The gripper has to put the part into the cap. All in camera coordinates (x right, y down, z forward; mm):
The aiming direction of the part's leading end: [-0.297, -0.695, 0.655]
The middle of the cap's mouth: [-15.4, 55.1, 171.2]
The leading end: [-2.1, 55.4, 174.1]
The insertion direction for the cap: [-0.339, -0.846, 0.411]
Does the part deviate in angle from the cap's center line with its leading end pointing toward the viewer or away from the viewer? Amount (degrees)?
away, 17°

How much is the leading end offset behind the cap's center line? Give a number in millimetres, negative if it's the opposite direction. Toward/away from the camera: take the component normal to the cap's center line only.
3

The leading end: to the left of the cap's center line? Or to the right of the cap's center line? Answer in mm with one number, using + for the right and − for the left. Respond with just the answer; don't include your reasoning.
13

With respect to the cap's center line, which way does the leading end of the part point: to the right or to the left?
right
